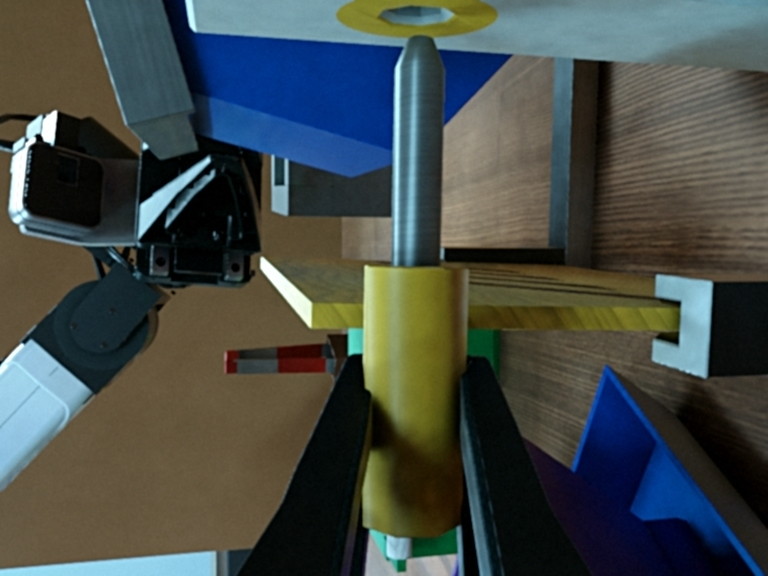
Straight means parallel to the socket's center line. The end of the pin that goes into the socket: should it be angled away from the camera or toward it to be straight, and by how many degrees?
Toward the camera, 1.7°
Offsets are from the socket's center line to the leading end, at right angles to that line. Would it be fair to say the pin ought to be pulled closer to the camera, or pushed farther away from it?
pushed
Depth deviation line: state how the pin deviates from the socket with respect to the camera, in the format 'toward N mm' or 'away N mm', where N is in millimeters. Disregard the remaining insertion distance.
toward 2 mm
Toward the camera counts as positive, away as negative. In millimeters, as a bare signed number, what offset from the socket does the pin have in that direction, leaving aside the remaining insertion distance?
2
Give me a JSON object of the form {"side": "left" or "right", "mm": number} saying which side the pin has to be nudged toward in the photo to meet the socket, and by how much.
{"side": "left", "mm": 1}
